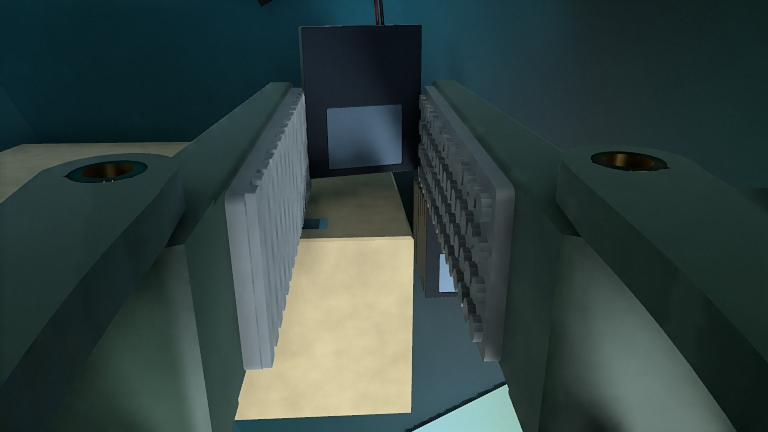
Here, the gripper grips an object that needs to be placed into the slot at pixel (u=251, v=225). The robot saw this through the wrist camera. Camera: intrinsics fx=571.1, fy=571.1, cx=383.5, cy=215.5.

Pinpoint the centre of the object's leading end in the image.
(364, 171)

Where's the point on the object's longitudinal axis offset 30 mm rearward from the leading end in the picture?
(360, 27)

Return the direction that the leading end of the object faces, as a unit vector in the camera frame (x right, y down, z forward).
[0.01, 0.94, 0.34]

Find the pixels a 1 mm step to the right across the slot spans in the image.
5.3

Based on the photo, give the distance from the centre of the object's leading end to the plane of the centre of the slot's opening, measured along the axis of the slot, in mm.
6.2 mm

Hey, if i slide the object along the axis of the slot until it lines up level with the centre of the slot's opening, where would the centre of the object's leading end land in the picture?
(364, 198)

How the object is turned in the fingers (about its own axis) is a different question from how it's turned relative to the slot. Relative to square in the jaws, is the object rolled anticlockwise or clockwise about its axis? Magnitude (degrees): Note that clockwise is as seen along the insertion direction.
Anticlockwise, 13 degrees

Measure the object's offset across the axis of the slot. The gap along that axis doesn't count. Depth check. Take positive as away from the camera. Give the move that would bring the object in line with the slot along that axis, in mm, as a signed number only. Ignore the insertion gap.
-14.8

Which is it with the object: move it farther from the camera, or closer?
Move it closer to the camera, 14.8 mm.

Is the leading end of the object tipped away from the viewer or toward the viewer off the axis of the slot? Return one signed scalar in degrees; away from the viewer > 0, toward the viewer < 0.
+2

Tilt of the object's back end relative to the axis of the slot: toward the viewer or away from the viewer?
Toward

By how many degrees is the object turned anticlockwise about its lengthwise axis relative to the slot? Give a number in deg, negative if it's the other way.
+12
